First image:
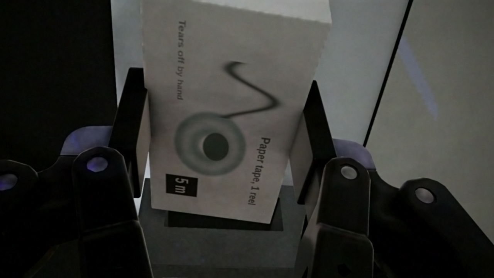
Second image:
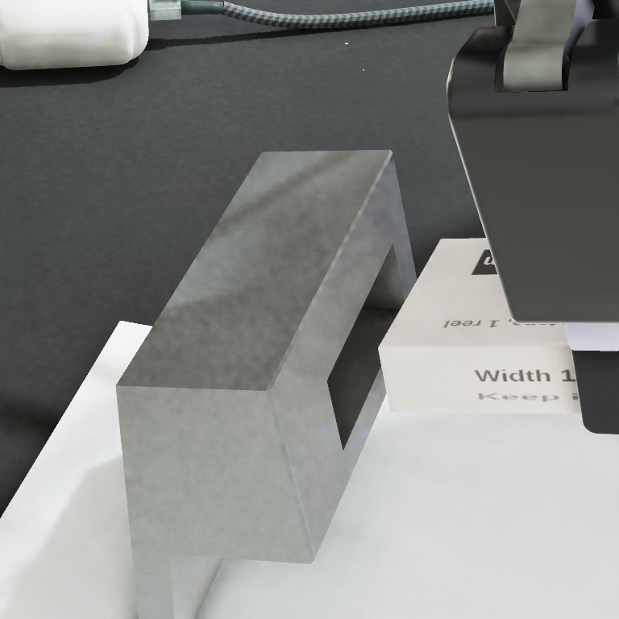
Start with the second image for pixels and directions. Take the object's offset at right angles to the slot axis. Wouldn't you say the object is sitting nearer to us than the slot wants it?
No
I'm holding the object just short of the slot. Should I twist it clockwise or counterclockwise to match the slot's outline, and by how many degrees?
Counterclockwise, 6 degrees.
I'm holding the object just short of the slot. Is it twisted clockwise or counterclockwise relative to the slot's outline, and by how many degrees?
Clockwise, 6 degrees.
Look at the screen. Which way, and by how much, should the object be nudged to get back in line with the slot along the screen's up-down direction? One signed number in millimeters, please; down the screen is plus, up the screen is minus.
+5 mm
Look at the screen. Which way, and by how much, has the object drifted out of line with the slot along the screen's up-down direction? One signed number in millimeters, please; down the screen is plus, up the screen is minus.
-5 mm
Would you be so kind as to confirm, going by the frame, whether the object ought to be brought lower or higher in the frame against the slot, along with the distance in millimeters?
Lower, 5 mm
